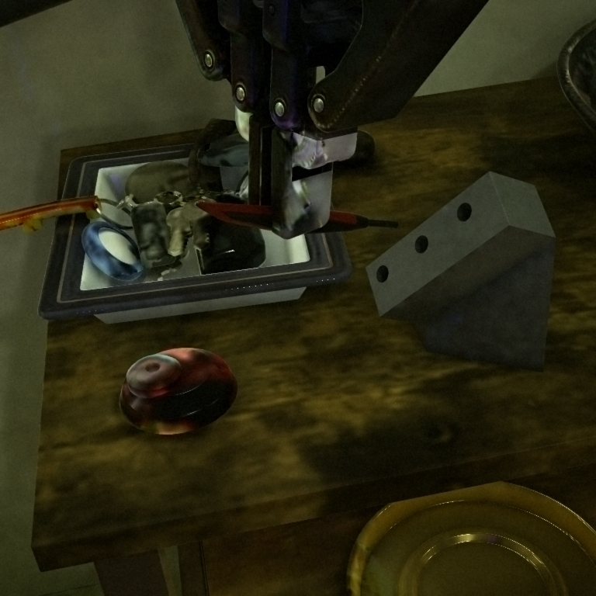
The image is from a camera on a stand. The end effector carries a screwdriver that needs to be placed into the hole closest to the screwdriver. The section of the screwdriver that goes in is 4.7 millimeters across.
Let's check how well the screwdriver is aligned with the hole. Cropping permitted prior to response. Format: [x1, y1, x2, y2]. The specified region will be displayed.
[330, 150, 500, 320]
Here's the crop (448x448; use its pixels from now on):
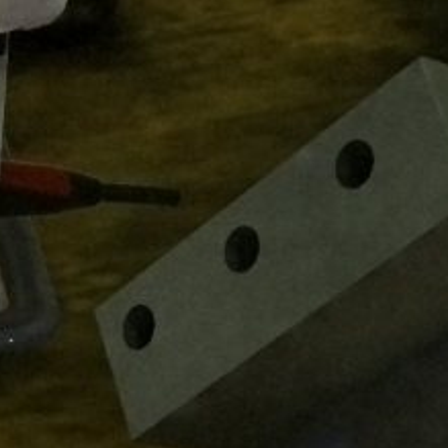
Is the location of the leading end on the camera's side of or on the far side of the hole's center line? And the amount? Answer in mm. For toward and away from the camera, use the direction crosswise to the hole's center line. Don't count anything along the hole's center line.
4.4 mm to the camera's side
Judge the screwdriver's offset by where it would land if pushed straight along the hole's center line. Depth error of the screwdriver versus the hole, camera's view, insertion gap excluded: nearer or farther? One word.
nearer
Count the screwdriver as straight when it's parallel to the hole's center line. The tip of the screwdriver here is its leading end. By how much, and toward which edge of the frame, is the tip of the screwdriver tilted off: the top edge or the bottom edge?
6° toward the top edge
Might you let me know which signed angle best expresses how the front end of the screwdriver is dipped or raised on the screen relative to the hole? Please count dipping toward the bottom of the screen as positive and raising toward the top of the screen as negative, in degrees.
-6°
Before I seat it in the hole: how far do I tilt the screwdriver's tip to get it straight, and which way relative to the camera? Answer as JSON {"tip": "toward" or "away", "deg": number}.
{"tip": "toward", "deg": 4}
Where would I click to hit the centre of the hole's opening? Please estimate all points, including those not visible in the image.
(241, 249)
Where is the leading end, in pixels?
(173, 197)
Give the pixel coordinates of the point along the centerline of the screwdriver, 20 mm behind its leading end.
(75, 189)
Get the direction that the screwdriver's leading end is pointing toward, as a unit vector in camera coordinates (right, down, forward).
[0.75, 0.00, 0.66]
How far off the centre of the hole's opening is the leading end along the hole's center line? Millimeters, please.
20.4 mm
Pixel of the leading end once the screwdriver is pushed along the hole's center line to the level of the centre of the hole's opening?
(270, 220)
